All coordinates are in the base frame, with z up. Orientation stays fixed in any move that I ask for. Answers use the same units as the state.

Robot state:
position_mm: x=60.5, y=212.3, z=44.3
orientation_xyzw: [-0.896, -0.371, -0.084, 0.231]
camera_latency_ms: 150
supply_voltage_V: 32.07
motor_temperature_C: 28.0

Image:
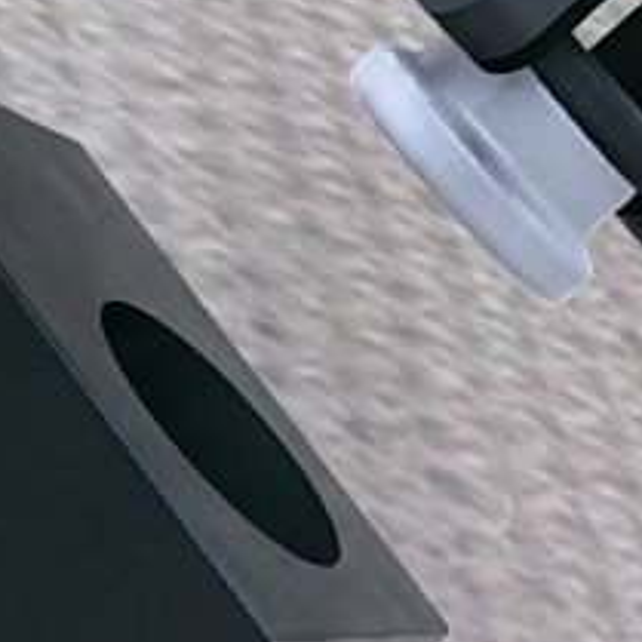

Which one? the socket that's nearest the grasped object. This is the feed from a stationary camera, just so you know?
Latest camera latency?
150 ms
